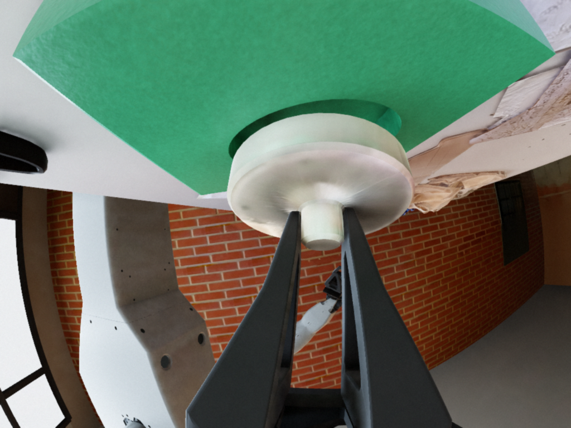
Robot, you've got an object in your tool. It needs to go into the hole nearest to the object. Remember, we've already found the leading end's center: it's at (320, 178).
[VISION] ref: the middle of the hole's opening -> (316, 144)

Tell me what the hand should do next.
Tilt the object's rear end 6° right and 23° farther from the camera, pivoting on its leading end. Move the object 1.0 mm right. Then slide it straight in.
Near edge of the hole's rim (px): (308, 102)
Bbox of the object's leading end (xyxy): [232, 110, 407, 217]
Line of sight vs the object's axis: 55°
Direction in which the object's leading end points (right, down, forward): [0.03, -0.89, 0.45]
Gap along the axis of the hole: 14.6 mm
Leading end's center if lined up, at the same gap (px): (322, 178)
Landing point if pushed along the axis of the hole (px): (313, 144)
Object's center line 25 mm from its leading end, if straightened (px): (330, 242)
